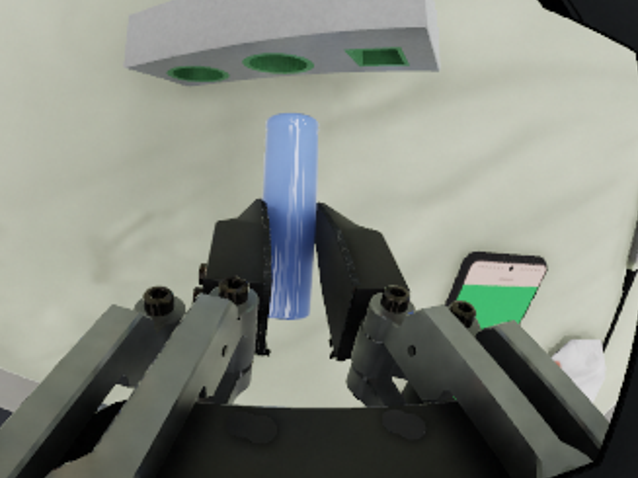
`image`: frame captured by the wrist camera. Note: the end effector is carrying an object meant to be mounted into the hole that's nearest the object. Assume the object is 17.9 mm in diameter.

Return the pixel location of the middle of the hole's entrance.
(278,64)

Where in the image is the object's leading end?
(292,120)

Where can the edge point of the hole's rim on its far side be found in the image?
(278,72)

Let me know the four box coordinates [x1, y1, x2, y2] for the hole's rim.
[248, 55, 307, 72]

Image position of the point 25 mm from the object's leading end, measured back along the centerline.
(289,193)

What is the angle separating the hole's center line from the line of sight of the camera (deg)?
73

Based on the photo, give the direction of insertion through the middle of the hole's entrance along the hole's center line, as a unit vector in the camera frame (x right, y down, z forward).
[0.05, -0.99, -0.13]

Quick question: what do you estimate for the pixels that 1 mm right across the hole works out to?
2.9

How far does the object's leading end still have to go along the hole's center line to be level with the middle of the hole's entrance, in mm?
19.8 mm

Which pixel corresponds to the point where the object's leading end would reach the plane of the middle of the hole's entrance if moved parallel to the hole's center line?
(294,65)

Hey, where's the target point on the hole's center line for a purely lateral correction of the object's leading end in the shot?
(275,119)

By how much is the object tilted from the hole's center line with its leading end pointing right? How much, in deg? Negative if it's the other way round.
-1

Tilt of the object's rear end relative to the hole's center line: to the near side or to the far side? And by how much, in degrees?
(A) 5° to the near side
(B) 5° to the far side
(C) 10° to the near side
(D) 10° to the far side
C

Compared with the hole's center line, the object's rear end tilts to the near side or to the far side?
near side

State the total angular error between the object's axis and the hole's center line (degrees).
10
